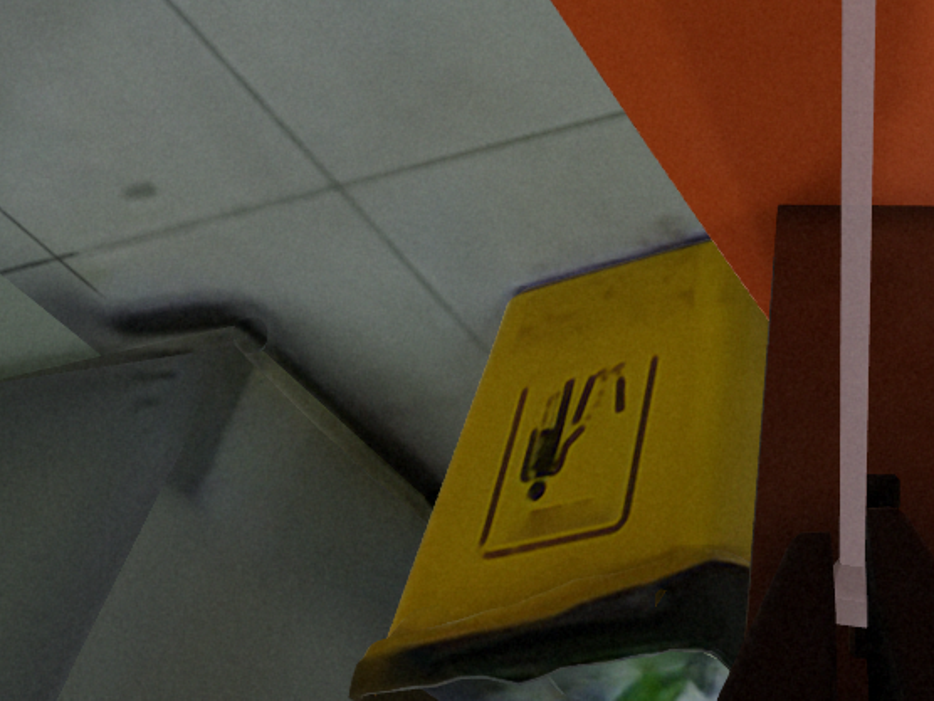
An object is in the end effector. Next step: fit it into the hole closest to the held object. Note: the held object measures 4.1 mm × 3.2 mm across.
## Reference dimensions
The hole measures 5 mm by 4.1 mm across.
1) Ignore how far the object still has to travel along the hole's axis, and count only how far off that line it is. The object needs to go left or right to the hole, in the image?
Right

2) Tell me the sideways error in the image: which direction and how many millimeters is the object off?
Left, 2 mm

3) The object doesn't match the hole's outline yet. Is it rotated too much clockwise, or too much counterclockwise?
It's rotated too much clockwise.

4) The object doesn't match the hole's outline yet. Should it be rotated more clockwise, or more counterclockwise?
It should be rotated more counterclockwise.

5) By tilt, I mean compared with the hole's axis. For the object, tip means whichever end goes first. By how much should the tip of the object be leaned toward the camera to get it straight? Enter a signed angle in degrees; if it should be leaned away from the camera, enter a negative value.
-12°

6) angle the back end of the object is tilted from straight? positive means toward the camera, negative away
-12°

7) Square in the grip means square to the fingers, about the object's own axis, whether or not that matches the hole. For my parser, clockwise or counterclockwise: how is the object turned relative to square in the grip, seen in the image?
clockwise

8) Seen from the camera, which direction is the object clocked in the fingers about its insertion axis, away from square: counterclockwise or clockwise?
clockwise

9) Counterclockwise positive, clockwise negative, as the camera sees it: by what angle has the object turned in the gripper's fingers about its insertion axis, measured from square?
-9°

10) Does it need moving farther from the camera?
Yes.

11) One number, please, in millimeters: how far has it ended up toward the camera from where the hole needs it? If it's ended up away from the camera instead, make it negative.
+3 mm

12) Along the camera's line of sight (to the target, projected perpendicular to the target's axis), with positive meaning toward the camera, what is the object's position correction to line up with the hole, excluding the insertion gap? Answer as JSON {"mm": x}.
{"mm": -3}
